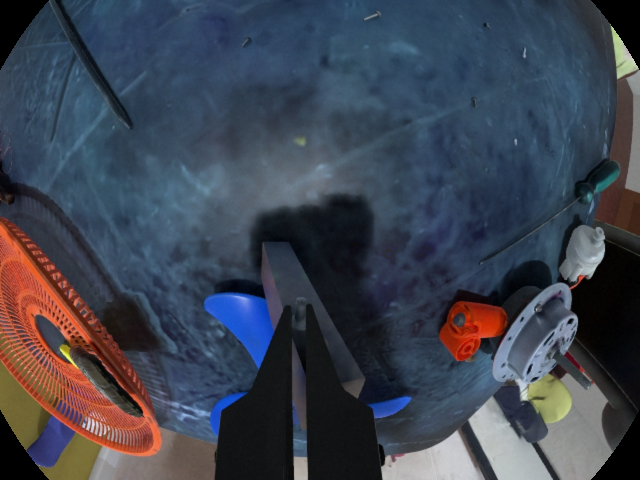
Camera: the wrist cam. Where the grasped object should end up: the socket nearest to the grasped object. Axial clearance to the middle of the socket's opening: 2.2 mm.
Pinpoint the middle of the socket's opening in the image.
x=317, y=342
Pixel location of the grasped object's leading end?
x=298, y=326
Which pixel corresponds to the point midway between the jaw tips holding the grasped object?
x=299, y=301
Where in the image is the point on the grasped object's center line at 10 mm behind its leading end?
x=301, y=301
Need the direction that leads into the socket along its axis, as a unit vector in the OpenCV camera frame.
[-0.13, 0.93, 0.33]
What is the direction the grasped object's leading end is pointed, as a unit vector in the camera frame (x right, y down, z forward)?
[-0.14, 0.90, 0.42]
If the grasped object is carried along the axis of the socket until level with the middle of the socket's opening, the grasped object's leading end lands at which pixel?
x=297, y=331
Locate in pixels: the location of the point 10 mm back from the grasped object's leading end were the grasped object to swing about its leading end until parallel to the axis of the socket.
x=301, y=299
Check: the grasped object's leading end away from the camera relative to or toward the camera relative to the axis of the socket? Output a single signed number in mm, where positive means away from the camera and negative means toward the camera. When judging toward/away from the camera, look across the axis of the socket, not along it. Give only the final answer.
4
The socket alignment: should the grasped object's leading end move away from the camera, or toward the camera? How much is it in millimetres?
Toward, 4 mm
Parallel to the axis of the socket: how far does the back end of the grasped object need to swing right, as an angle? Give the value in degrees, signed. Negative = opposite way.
-1
